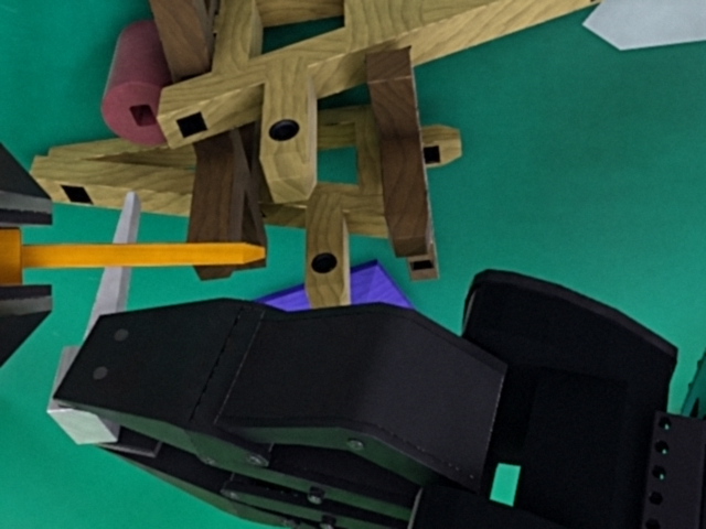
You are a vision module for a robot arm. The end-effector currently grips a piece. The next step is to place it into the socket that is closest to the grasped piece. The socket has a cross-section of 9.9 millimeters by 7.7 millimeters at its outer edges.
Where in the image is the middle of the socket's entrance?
[143, 115]
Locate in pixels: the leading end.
[134, 197]
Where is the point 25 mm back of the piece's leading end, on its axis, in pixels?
[121, 254]
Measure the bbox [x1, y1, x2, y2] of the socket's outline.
[128, 103, 158, 127]
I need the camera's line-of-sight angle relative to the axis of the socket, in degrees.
43 degrees
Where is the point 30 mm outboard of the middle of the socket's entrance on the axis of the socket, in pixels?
[131, 175]
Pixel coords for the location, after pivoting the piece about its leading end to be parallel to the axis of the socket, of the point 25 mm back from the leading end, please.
[123, 254]
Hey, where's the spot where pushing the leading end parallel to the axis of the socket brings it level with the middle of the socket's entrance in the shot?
[148, 128]
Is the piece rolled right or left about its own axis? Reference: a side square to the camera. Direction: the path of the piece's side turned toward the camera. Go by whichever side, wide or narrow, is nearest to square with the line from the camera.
left
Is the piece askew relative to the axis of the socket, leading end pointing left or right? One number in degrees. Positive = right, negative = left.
1
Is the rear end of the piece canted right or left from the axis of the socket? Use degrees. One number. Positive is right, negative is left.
-1
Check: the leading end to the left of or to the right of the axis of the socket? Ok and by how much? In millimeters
right, 3 mm
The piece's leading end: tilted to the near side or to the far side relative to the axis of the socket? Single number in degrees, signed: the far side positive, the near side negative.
-1
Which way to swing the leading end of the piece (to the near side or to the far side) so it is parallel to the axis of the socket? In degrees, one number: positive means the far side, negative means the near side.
1
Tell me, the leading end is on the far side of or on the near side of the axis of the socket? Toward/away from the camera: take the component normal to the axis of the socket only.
far side
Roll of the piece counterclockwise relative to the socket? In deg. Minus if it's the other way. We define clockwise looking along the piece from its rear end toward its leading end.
0
